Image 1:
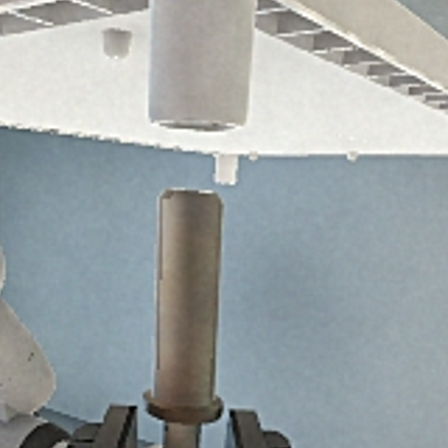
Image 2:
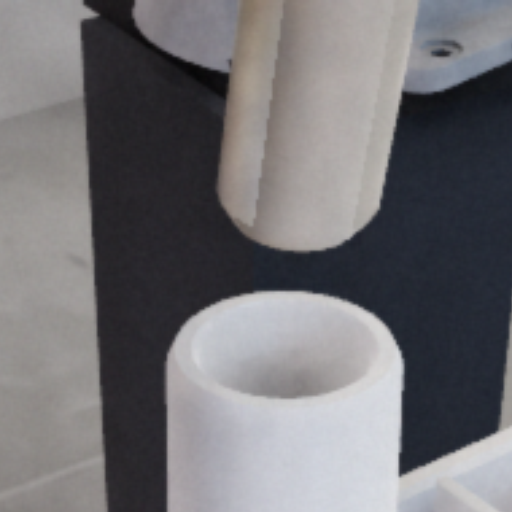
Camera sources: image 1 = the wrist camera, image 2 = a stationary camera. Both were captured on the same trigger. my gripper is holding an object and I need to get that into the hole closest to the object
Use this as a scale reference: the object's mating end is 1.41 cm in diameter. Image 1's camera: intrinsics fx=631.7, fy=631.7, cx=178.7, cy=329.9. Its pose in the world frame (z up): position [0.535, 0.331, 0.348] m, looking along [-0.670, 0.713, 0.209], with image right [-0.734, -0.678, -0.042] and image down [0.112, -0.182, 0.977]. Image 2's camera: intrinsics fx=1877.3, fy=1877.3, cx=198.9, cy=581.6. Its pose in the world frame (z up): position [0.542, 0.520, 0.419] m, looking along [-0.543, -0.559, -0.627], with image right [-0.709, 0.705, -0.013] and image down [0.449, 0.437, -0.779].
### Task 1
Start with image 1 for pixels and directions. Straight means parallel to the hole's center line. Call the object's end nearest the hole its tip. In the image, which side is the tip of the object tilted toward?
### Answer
Right
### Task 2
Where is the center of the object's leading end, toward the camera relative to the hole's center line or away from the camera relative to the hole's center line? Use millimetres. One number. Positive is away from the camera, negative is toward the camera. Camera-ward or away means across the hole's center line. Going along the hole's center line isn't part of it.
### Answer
0.3
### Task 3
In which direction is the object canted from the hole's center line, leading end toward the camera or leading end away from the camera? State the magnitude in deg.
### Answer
6 degrees toward
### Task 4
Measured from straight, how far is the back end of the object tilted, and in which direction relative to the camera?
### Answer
6°, away from the camera
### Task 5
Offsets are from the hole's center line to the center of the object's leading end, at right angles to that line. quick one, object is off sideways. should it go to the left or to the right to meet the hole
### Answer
to the right
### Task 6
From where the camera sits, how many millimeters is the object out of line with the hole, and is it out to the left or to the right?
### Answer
0.7 mm, to the left
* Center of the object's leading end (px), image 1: (191, 188)
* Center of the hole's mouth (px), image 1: (197, 126)
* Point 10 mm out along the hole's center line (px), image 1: (195, 176)
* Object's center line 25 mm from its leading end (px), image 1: (183, 303)
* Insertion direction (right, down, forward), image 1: [0.04, -0.98, -0.21]
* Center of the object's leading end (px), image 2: (290, 219)
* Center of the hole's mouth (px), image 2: (284, 347)
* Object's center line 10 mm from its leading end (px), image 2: (306, 105)
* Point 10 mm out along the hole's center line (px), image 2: (286, 242)
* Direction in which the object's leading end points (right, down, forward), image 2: [-0.09, 0.76, 0.65]
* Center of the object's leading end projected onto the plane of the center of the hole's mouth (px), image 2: (288, 351)
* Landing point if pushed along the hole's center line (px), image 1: (194, 126)
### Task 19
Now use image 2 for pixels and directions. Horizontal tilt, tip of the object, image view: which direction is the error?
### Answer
Left
